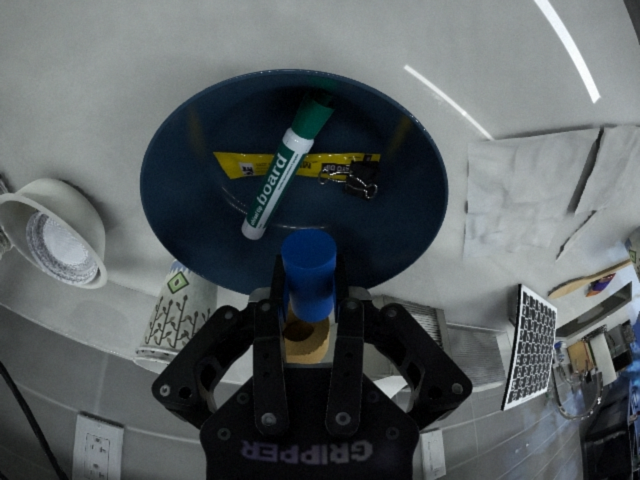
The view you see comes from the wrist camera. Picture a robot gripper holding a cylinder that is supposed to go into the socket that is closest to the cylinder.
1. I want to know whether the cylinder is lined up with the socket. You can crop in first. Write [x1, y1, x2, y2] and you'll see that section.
[230, 220, 410, 400]
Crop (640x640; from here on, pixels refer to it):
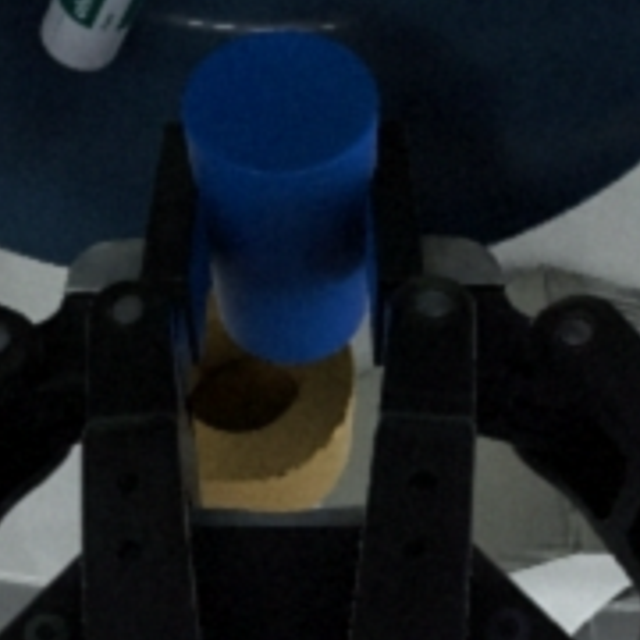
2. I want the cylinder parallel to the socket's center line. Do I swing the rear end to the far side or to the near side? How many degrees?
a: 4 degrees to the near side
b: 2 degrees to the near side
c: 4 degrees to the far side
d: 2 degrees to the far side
a
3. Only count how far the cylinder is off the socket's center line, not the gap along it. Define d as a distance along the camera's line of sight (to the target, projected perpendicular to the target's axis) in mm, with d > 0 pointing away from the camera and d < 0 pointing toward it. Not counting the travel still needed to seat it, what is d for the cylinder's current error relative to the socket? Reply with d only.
-5
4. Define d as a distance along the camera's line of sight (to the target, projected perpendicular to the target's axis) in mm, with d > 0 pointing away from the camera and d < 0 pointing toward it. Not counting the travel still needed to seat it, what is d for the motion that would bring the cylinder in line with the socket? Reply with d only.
5
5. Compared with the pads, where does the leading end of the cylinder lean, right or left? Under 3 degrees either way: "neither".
neither
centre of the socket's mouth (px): (237, 372)
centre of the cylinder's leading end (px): (292, 298)
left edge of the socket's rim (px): (173, 379)
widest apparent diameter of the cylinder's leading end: 149 px
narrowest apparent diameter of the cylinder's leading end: 128 px
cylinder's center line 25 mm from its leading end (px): (287, 228)
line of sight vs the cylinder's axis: 30 degrees
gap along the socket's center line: 48 mm
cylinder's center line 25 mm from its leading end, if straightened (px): (288, 237)
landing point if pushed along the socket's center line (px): (298, 383)
